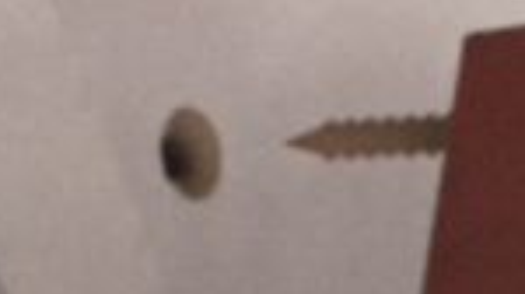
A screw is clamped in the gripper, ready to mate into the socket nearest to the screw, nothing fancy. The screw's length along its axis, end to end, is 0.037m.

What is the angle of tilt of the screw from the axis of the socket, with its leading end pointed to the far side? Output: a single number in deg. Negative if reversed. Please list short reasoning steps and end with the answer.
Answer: If it were straight, the screw would be seen about 57° from end-on
It's seen about 57° from end-on
Its tail end leans 57 - 57 = 0°
So: 0
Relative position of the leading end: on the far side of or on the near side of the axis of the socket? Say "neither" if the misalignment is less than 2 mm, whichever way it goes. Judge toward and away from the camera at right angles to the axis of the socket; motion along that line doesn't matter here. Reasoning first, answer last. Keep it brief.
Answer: Leading end at [281, 143], socket at [192, 153]
Gap along the axis ≈ 5.8 mm
Pushed straight in, it lands at [222, 156]
Its miss has a component of 29.3 px to the far side
Scale that way ≈ 7.62 px/mm
Offset = 29.3 / 7.62 = 3.8 mm
So: far side
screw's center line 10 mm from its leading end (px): [389, 137]
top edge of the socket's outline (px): [184, 113]
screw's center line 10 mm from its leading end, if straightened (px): [387, 119]
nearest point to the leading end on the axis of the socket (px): [252, 139]
